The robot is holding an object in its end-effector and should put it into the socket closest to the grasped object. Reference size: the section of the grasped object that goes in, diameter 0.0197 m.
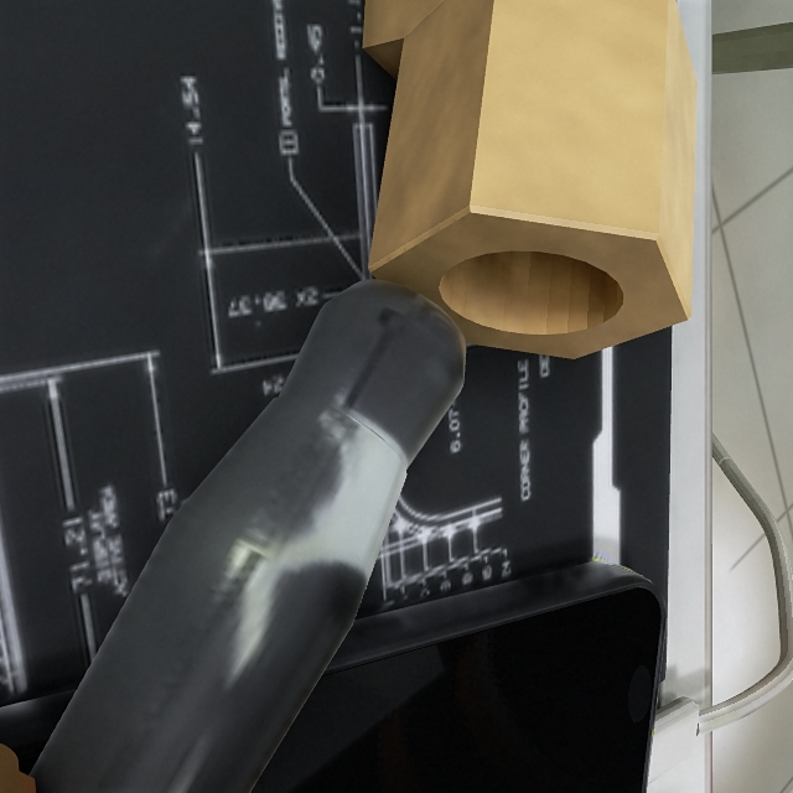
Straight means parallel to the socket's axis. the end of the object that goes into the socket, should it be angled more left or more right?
left
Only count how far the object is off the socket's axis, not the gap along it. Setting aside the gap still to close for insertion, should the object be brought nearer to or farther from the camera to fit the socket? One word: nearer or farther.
nearer
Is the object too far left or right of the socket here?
left
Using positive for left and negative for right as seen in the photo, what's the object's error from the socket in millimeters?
+13.7 mm
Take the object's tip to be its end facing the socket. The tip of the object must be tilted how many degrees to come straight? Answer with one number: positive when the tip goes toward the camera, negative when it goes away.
+6°
